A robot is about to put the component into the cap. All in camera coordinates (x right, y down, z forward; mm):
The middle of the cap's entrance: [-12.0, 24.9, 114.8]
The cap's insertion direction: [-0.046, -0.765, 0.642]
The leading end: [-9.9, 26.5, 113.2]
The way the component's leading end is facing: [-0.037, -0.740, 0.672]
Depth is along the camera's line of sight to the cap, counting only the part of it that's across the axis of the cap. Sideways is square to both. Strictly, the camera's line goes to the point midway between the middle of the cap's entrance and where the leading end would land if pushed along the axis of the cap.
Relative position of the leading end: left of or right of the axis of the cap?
right
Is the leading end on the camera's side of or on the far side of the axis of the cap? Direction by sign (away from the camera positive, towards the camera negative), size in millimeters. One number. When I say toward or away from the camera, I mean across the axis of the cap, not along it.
-0.4
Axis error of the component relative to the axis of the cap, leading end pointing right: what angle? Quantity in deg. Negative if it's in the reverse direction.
0.7
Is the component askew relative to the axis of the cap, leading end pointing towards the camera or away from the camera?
away
